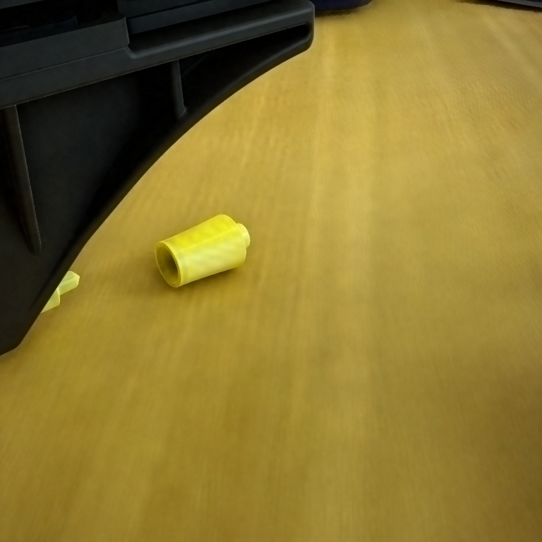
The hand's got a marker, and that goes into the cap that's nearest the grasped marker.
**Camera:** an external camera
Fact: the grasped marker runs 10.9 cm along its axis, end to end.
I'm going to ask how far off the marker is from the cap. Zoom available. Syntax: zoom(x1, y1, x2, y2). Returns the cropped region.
zoom(50, 150, 230, 330)
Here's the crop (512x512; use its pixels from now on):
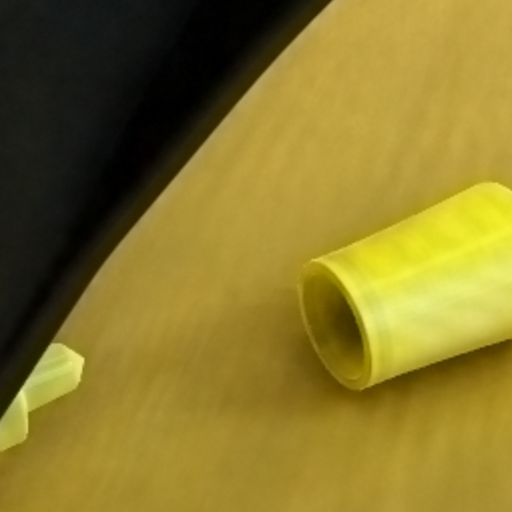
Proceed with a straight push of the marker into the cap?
No. Shift the marker 7 mm down in the image and 5 mm toward the camera. Then slide it straight in.
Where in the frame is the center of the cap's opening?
[333, 326]
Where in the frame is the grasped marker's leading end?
[84, 358]
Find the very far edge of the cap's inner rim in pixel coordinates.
[312, 333]
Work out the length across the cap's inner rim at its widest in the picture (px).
112 px
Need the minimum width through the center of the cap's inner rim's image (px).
45 px
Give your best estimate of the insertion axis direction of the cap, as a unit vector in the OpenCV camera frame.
[0.77, -0.35, 0.54]
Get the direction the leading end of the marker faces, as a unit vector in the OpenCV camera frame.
[0.76, -0.35, 0.56]
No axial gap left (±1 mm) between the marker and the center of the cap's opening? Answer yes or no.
No
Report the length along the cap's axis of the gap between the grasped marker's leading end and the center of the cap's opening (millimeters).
26 mm
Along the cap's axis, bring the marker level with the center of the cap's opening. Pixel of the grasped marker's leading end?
[296, 278]
